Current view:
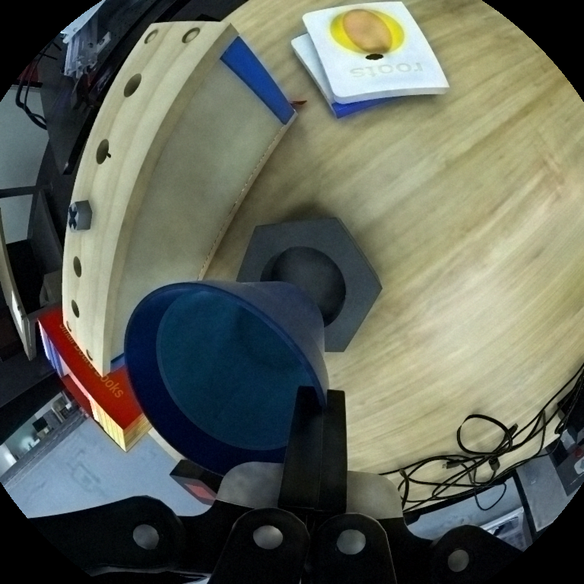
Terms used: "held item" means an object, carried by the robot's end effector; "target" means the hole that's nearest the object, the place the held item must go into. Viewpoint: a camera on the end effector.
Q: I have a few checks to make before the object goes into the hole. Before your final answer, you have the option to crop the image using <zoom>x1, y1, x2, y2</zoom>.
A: <zoom>120, 190, 440, 510</zoom>
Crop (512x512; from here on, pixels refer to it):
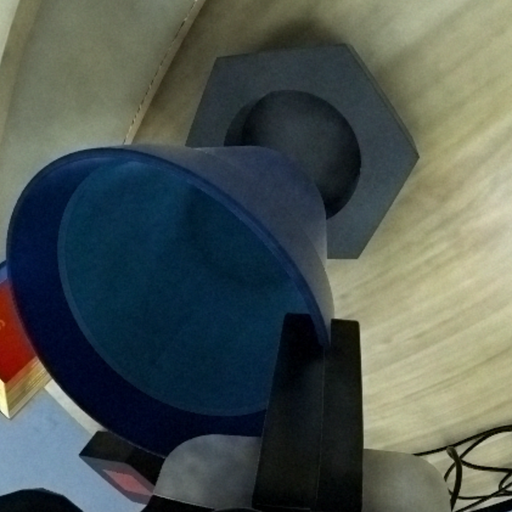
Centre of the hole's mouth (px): (289, 161)
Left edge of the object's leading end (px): (187, 210)
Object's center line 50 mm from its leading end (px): (199, 275)
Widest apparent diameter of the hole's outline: 142 px
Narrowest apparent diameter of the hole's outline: 132 px
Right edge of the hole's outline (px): (361, 167)
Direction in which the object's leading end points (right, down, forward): [0.23, -0.17, 0.96]
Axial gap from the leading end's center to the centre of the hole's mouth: 31 mm
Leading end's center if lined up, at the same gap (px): (269, 186)
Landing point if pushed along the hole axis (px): (275, 189)
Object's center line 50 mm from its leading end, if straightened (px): (195, 293)

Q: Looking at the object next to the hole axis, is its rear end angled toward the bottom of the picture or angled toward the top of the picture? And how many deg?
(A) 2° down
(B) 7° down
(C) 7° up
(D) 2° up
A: C

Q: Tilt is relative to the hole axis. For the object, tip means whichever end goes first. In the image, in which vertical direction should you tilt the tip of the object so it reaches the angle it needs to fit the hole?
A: Up

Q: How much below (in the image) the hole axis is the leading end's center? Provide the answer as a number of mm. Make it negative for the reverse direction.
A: 14

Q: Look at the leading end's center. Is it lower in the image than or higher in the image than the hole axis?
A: Lower
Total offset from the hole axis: 15 mm
